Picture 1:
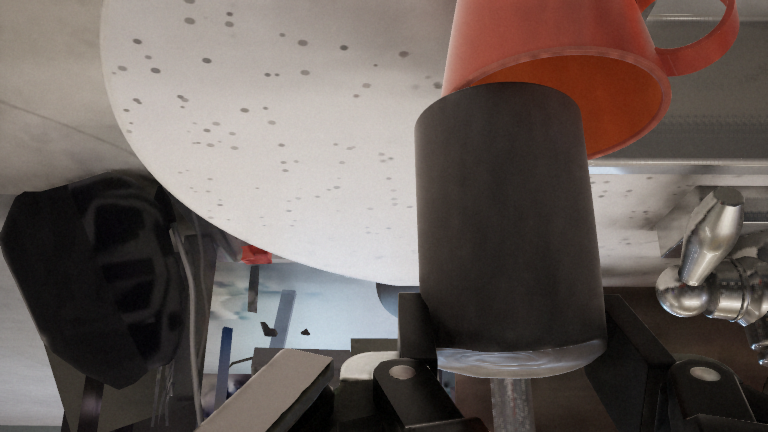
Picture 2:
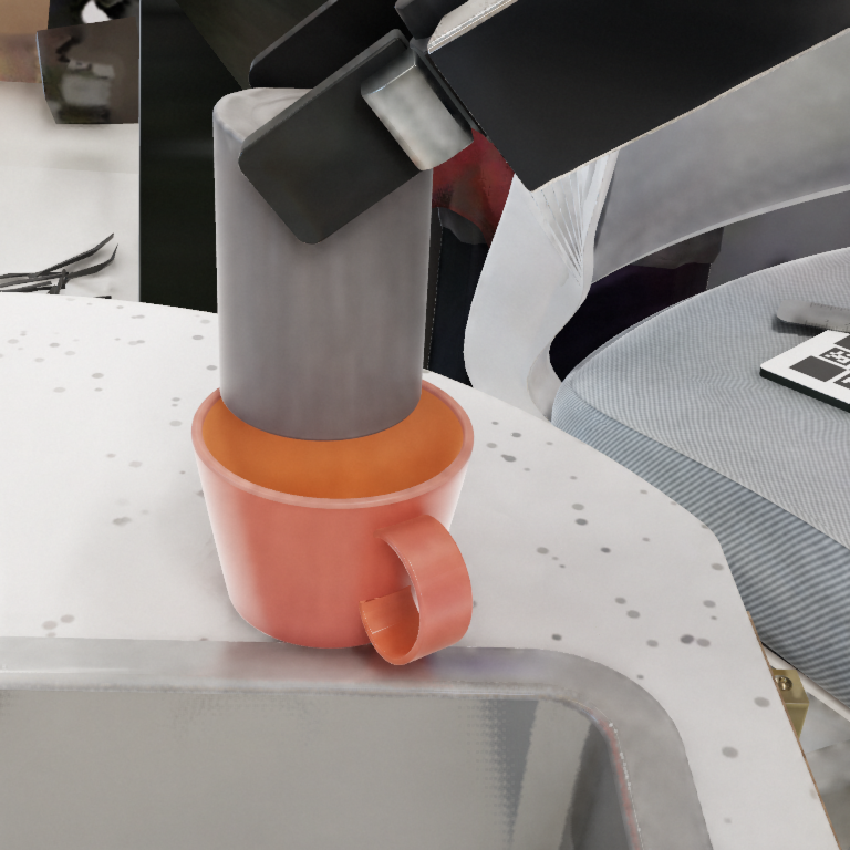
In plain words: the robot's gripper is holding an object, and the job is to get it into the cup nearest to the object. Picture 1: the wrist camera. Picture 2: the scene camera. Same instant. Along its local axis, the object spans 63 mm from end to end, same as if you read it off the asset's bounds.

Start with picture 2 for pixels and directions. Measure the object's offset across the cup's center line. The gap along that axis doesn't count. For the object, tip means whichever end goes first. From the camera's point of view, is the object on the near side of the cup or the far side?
The far side.
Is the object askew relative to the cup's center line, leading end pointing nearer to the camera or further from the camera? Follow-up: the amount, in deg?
1° further
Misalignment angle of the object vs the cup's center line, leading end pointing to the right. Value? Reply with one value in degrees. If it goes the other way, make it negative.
0
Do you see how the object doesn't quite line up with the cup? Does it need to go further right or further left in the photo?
It needs to go further right.
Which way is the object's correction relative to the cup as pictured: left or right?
Right
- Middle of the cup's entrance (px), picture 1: (551, 118)
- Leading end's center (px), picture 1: (496, 125)
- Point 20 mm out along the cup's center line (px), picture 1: (558, 188)
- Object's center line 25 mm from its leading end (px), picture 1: (503, 214)
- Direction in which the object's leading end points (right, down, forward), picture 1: [-0.01, -0.93, 0.38]
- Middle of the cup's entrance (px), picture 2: (334, 425)
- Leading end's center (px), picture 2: (321, 390)
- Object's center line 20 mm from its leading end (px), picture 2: (322, 306)
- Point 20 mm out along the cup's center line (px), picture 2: (337, 338)
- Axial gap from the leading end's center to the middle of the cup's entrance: 0.5 mm
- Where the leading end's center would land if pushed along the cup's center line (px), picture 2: (321, 392)
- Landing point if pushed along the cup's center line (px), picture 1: (496, 124)
